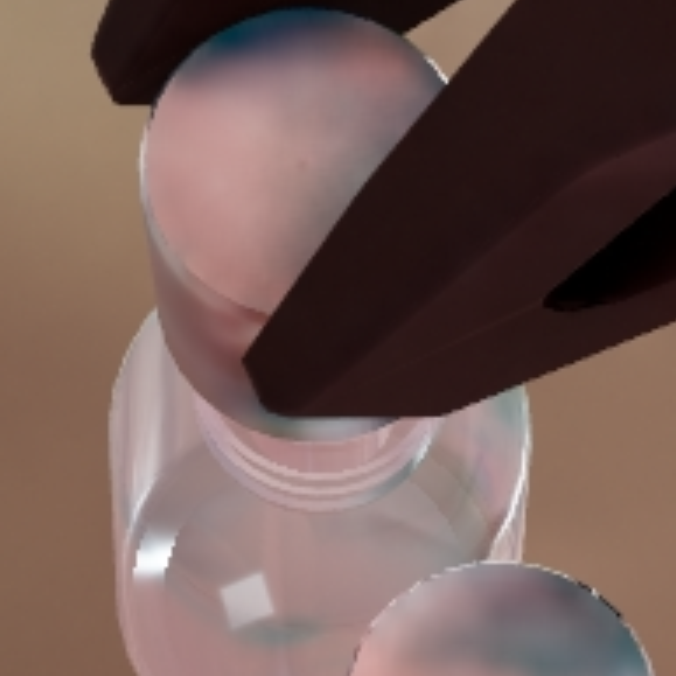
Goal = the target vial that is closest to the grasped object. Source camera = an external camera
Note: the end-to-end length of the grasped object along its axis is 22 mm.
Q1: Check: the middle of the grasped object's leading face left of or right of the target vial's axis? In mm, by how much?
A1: left, 0.3 mm

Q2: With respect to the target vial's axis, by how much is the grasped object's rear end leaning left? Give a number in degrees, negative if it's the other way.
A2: 1

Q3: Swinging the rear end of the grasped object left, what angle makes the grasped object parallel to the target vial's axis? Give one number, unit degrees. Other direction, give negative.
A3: -1

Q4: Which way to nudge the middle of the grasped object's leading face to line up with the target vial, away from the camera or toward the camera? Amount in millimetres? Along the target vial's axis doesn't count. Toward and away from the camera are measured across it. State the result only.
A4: away, 3.2 mm

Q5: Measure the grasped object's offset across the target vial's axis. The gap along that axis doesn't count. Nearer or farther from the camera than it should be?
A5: nearer
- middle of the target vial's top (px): (321, 339)
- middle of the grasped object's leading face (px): (315, 289)
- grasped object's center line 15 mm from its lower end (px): (309, 202)
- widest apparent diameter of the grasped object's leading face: 320 px
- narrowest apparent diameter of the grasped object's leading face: 303 px
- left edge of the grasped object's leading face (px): (155, 287)
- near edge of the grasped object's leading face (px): (313, 443)
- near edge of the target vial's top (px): (319, 449)
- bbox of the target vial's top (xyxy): [206, 229, 435, 449]
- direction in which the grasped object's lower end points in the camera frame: [-0.01, 0.26, 0.97]
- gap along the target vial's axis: 19.4 mm
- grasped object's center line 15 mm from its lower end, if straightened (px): (316, 201)
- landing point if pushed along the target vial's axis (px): (314, 396)
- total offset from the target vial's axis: 3.2 mm
